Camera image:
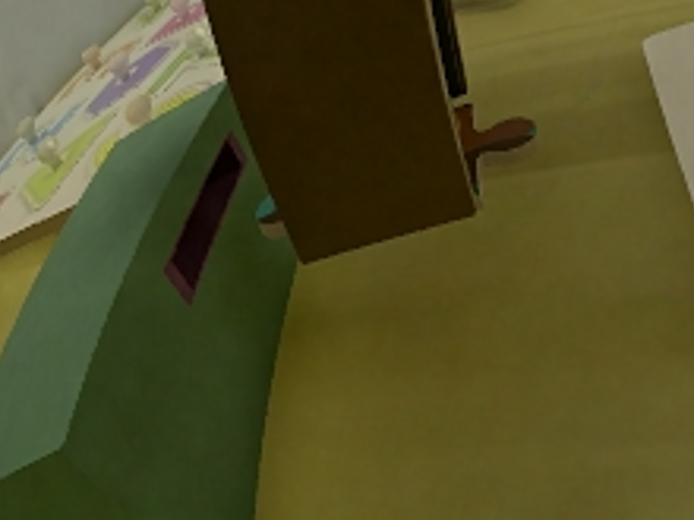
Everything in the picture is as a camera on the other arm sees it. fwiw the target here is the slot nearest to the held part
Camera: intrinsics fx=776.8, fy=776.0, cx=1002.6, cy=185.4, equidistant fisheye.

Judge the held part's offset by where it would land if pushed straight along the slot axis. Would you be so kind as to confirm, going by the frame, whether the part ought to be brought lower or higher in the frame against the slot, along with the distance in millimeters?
Higher, 5.0 mm

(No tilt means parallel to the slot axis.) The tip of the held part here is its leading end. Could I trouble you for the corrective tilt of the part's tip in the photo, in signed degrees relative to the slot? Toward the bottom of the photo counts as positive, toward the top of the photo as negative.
+5.9°

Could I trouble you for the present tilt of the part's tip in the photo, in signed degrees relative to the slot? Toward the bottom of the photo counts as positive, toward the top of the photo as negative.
-5.9°

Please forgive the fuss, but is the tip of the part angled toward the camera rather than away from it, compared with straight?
Yes

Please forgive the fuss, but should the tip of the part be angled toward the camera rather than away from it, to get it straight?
No

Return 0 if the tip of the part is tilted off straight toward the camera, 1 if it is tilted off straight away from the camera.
0
